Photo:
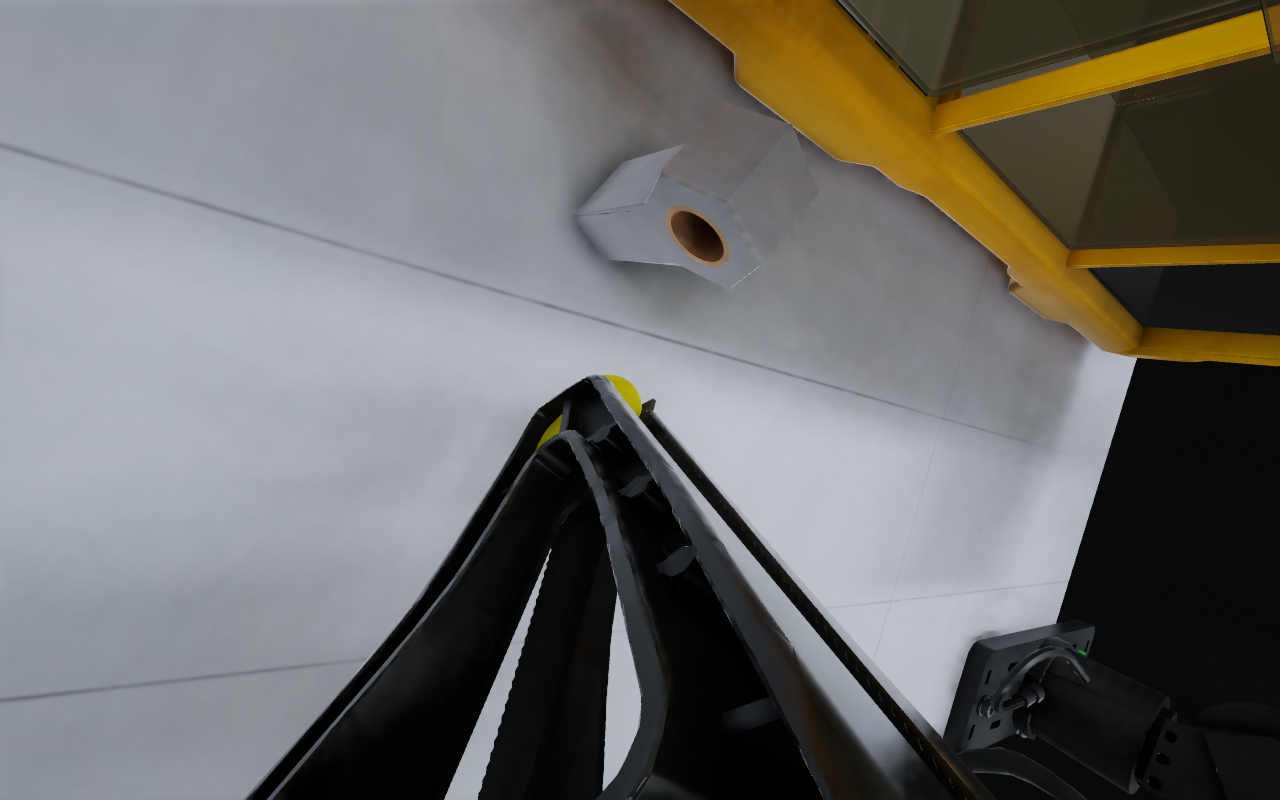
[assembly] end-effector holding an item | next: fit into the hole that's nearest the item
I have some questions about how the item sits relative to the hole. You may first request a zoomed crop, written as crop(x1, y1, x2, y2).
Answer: crop(510, 120, 830, 440)
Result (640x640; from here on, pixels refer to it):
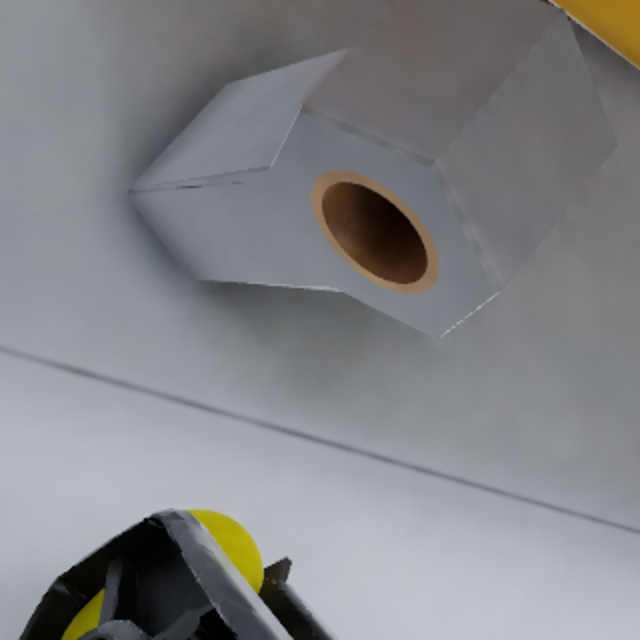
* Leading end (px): x=237, y=524
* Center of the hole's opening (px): x=373, y=234
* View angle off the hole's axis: 60°
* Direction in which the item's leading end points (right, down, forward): [0.60, -0.77, 0.19]
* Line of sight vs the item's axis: 78°
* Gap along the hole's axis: 32 mm
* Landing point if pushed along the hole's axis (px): x=454, y=258

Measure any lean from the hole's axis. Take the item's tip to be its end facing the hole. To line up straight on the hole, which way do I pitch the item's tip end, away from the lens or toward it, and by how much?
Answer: Away from the lens, 2°

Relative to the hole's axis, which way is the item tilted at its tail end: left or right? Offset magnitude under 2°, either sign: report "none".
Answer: none

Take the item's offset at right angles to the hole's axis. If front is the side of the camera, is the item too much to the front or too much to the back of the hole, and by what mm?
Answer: Too much to the front, 6 mm.
